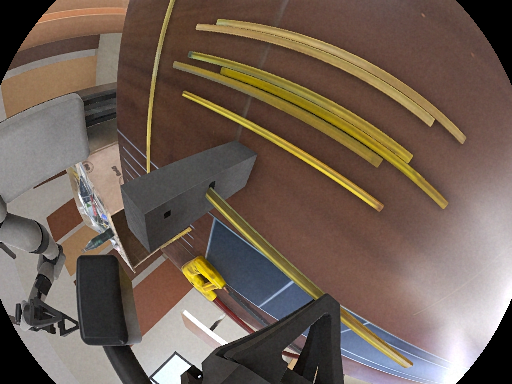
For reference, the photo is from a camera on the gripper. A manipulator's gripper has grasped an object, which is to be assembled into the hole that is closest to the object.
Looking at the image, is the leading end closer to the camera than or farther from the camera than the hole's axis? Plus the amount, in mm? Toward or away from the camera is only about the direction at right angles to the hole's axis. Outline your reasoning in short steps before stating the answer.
Leading end at (208, 192), hole at (211, 188)
Gap along the axis ≈ 1.3 mm
Pushed straight in, it lands at (207, 191)
Its miss has a component of 1.5 px closer to the camera
Scale that way ≈ 0.55 px/mm
Offset = 1.5 / 0.55 = 2.7 mm
Final answer: closer, 2.7 mm

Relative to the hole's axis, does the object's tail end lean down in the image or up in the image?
down

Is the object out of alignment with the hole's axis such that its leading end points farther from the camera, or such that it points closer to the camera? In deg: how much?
farther, 1°

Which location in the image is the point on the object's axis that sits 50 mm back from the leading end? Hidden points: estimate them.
(255, 238)

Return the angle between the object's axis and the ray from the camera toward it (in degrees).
64°

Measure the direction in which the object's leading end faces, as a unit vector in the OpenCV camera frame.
[-0.72, -0.64, 0.27]

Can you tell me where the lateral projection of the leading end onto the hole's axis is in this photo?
(212, 188)

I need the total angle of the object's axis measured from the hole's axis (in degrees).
7°
